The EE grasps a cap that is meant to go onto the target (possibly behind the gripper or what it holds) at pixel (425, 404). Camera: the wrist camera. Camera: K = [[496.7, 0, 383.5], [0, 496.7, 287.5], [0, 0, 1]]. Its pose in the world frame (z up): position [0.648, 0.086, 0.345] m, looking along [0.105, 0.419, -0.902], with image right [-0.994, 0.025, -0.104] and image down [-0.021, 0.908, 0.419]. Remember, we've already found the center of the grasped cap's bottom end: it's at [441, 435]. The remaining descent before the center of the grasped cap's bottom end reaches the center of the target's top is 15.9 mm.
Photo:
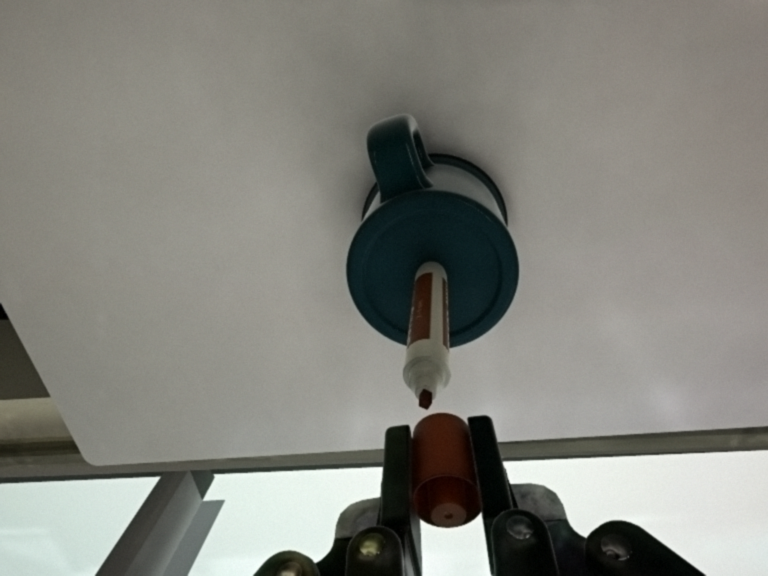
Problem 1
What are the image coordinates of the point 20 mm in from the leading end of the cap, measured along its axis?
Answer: [445, 485]
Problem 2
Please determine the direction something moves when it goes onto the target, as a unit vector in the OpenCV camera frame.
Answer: [0.10, -0.42, 0.90]
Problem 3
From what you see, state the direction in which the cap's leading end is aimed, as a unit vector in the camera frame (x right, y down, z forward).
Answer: [0.05, -0.40, 0.92]
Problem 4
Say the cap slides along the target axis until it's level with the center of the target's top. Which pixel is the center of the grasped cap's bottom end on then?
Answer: [441, 403]
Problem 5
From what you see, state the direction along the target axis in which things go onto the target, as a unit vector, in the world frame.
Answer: [0.00, 0.00, -1.00]
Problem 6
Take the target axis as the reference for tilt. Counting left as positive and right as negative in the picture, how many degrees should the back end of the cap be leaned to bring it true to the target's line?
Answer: 3°
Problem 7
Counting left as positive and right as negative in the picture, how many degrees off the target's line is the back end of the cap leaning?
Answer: -3°
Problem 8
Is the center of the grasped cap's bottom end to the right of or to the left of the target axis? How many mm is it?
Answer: 5.6 mm right
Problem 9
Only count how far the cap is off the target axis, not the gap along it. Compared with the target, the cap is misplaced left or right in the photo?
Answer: Right
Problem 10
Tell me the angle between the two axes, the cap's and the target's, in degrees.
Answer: 3
